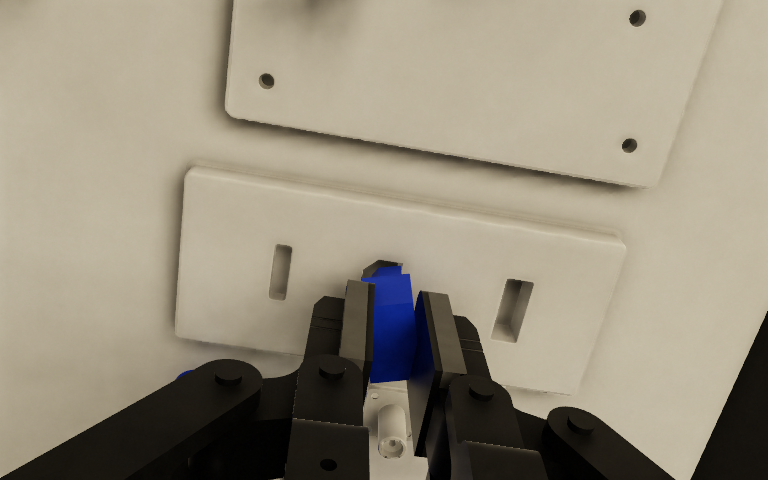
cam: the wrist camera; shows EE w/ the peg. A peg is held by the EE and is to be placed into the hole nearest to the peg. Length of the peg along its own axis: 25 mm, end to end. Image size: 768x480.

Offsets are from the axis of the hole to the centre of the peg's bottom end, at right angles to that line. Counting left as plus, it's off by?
-3 mm
